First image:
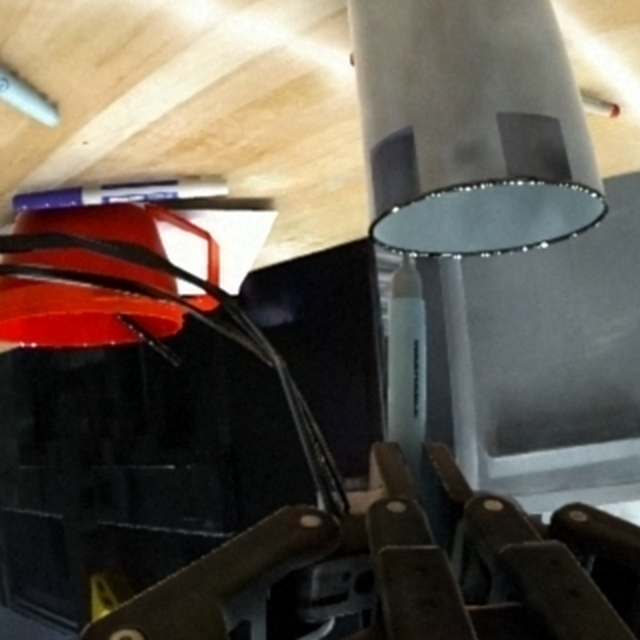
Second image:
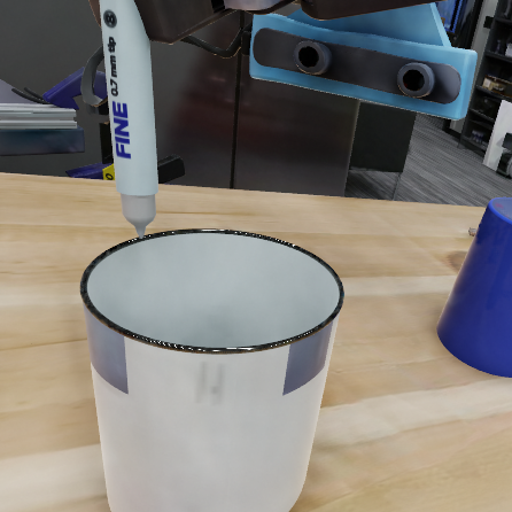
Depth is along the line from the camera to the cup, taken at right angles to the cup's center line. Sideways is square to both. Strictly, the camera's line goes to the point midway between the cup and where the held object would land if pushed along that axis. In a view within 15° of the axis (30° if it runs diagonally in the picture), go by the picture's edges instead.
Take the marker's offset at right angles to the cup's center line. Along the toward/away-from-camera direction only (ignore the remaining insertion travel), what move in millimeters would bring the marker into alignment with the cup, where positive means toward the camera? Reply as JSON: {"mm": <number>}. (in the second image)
{"mm": 12.2}
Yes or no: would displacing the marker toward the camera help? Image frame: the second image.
Yes
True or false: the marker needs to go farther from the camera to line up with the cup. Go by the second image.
False
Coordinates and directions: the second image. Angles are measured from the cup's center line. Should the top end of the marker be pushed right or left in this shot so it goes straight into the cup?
Right.
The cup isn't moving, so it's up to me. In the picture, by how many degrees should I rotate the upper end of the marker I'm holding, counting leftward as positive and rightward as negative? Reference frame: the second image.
-3°
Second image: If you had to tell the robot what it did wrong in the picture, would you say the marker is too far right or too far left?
I'd say it's too far left.
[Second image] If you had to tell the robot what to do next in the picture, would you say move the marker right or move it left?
I'd say move it right.
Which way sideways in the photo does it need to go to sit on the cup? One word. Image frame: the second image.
right
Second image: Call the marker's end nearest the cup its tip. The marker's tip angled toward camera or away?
toward
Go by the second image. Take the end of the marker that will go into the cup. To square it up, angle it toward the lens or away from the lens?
Away from the lens
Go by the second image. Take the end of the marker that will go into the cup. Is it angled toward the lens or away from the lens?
Toward the lens
